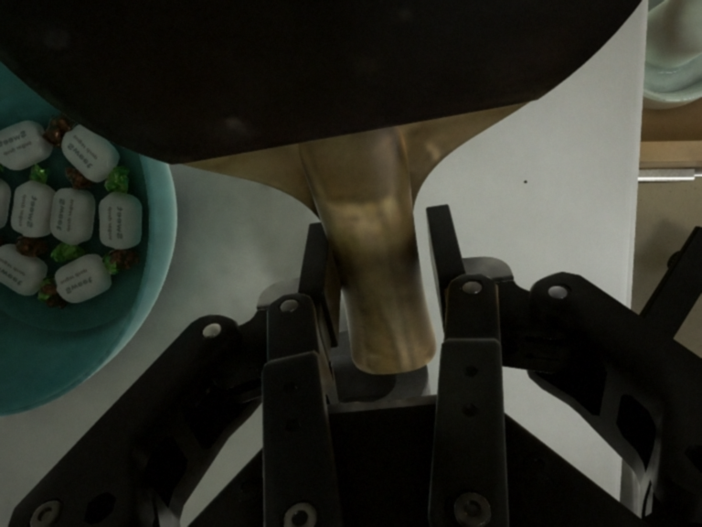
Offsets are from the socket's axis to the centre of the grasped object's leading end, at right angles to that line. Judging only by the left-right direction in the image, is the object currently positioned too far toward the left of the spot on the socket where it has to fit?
No
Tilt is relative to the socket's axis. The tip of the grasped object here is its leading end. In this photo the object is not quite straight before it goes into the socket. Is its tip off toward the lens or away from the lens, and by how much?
Away from the lens, 13°
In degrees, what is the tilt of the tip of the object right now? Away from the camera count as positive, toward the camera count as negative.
+13°
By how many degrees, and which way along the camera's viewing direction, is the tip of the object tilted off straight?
13° away from the camera
